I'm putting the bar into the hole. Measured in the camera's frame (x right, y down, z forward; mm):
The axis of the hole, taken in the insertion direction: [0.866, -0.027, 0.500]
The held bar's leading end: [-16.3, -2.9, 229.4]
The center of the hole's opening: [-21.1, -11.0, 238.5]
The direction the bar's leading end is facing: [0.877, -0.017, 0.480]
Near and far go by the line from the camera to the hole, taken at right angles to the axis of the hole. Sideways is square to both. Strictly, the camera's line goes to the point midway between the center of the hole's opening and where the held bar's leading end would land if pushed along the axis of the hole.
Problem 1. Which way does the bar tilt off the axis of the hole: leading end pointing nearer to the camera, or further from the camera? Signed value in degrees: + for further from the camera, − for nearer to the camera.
-1
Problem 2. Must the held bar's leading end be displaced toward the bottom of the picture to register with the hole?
No
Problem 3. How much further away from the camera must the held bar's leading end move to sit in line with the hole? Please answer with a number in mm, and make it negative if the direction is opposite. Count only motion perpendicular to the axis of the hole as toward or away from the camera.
+10.4
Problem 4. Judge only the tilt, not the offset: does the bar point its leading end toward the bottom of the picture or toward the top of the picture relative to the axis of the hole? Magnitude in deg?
Down, 1°
